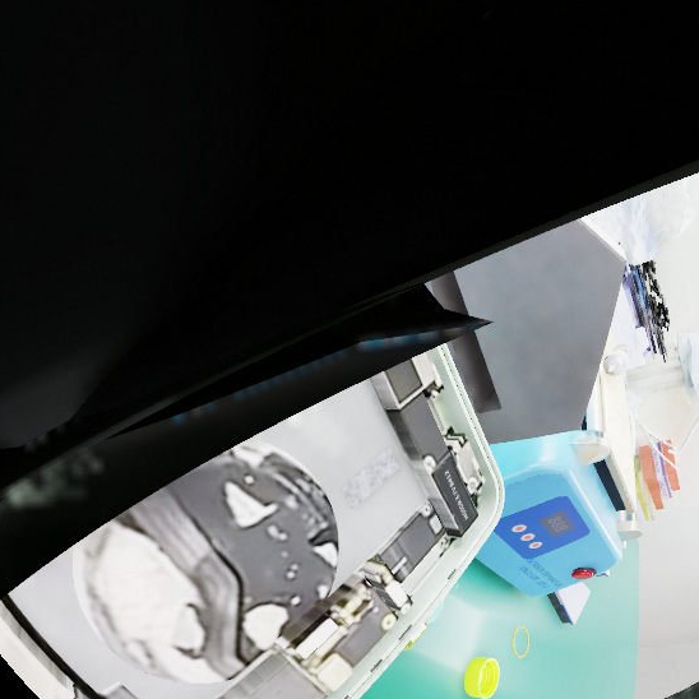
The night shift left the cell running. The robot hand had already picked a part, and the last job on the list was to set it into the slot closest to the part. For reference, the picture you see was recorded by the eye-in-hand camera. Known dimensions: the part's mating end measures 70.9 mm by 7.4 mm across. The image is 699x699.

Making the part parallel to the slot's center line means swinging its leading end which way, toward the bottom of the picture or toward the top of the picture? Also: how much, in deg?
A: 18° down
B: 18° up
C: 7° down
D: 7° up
C
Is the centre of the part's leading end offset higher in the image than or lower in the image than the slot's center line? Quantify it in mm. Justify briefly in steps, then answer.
Leading end at (460, 403), slot at (454, 313)
Gap along the axis ≈ 29.4 mm
Pushed straight in, it lands at (493, 365)
Its miss has a component of 47.4 px toward the bottom of the picture
Scale that way ≈ 2.86 px/mm
Offset = 47.4 / 2.86 = 16.6 mm
=> Lower, 16.6 mm
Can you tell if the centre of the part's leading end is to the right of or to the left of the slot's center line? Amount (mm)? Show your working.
Leading end at (460, 403), slot at (454, 313)
Gap along the axis ≈ 29.4 mm
Pushed straight in, it lands at (493, 365)
Its miss has a component of 39.2 px right
Scale that way ≈ 2.87 px/mm
Offset = 39.2 / 2.87 = 13.7 mm
=> Right, 13.7 mm
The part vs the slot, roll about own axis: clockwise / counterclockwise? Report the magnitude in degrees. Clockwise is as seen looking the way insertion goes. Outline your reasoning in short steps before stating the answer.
Across its leading end, its midline runs from (420, 303) to (496, 486)
Matched to the slot, that would run from (419, 303) to (496, 486)
So it's rolled about 0°
=> 0°
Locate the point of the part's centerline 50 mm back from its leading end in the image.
(328, 525)
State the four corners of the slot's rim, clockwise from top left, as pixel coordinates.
(406, 214), (430, 204), (502, 409), (477, 413)
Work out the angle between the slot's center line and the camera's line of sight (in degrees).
27°
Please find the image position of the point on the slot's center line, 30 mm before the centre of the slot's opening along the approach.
(412, 340)
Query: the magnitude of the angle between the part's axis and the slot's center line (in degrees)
12°
